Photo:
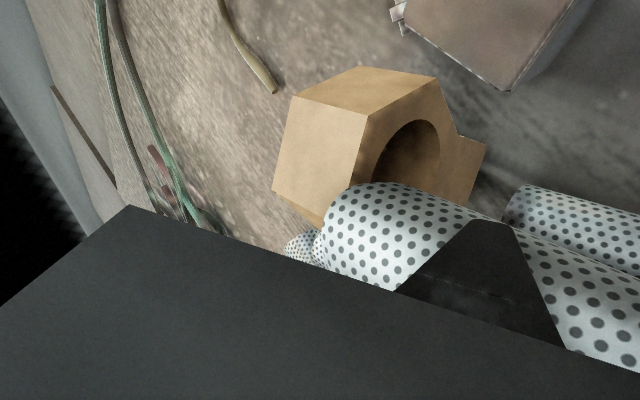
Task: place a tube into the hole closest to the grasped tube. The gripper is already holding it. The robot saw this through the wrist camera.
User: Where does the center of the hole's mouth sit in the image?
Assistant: (407, 177)
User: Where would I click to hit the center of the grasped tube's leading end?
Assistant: (358, 230)
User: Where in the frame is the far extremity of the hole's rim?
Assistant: (430, 191)
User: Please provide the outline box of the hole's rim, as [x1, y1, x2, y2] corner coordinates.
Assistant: [368, 119, 440, 230]
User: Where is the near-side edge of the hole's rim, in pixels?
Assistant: (377, 159)
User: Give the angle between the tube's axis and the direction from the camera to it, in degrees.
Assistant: 56
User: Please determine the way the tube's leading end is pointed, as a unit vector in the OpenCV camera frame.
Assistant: [-0.67, -0.36, 0.65]
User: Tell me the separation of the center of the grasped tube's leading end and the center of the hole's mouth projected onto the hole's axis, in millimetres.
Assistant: 3
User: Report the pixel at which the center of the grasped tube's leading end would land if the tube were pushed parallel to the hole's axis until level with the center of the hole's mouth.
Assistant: (353, 227)
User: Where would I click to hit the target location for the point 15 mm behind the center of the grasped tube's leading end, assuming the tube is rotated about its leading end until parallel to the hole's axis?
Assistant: (386, 245)
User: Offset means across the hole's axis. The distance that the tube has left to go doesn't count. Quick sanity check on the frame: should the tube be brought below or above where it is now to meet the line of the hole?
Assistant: Above
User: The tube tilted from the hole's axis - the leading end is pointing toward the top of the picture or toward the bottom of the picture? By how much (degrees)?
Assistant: 1° up
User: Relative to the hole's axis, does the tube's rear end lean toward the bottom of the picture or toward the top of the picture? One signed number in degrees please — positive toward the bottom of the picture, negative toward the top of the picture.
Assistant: 1
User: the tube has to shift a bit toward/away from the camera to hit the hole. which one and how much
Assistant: away, 23 mm
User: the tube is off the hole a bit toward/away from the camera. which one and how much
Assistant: toward, 23 mm
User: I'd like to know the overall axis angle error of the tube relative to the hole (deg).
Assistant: 1
